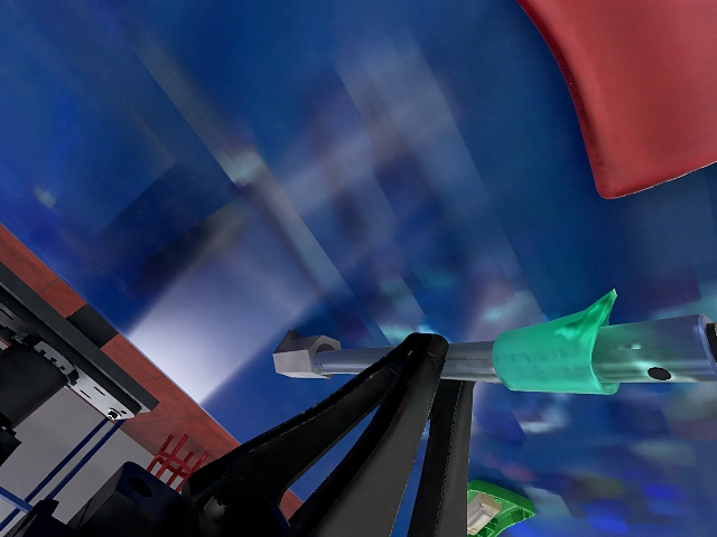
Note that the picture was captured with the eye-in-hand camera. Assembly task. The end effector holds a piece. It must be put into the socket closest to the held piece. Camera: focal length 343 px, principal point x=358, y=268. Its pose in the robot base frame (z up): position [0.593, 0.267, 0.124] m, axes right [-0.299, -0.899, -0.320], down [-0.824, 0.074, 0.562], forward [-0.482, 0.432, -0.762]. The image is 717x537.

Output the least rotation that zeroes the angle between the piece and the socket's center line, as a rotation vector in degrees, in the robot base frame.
[0, 0, 0]

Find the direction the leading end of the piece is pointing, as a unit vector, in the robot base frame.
[-0.41, 0.86, -0.29]

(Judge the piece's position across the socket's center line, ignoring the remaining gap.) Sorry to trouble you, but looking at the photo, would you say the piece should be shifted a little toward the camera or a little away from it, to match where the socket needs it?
away

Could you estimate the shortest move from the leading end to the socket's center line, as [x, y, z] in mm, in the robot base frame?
[-0.3, -1.8, -4.9]

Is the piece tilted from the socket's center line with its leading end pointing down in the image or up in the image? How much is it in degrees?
0.2° up

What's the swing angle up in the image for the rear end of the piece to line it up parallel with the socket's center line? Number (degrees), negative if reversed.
+0.2

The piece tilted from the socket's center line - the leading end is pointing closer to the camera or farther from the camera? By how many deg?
0.2° closer

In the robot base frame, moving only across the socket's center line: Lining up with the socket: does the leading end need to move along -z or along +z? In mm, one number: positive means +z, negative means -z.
-5

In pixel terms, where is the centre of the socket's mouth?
x=326, y=356

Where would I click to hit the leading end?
x=320, y=363

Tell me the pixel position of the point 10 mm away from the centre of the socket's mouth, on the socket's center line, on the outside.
x=337, y=355

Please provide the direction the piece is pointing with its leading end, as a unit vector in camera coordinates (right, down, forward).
[-0.56, 0.24, 0.80]

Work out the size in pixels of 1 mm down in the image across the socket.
2.2

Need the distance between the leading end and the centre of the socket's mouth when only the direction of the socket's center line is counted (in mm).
2

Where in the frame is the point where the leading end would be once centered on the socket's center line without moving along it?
x=328, y=356

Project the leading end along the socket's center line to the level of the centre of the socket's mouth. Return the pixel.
x=318, y=363
